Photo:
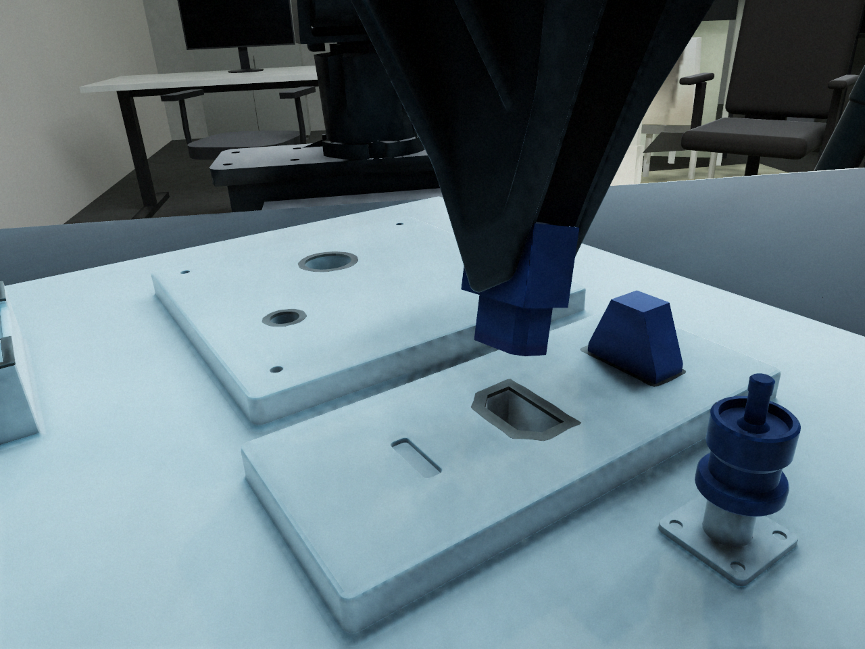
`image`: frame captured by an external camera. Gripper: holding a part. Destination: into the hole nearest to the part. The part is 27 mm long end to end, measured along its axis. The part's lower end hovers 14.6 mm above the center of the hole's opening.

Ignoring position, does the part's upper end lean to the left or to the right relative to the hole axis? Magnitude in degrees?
6.6° right
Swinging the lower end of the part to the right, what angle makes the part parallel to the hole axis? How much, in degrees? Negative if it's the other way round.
6.6
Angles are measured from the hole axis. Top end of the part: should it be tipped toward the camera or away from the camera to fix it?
toward
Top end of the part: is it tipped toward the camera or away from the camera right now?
away
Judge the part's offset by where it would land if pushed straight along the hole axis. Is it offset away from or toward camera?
Away
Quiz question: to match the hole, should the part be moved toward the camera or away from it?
Toward it
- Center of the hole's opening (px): (518, 410)
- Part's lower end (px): (506, 346)
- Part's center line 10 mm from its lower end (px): (512, 300)
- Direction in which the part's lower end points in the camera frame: [-0.11, 0.98, 0.19]
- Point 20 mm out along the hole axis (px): (519, 328)
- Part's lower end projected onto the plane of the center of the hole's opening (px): (505, 404)
